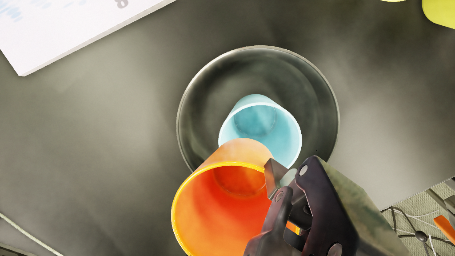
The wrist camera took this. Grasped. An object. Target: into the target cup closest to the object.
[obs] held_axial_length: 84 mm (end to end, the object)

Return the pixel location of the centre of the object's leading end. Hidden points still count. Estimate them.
x=243, y=167

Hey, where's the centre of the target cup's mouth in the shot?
x=259, y=142

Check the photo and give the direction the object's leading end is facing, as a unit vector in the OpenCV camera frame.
[0.11, -0.27, 0.96]

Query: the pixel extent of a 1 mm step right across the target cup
1.1

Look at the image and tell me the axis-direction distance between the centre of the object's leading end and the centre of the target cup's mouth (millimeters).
30.4

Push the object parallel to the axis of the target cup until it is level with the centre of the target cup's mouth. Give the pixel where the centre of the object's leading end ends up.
x=242, y=153

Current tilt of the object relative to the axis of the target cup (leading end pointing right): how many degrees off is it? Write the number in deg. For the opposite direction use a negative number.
+4

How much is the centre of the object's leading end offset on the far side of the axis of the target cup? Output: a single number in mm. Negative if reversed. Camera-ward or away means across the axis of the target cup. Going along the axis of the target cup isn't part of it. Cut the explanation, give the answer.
+8.6

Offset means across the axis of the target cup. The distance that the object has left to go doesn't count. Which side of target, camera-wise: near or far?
Far.

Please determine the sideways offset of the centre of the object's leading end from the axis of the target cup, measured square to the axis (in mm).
19.3
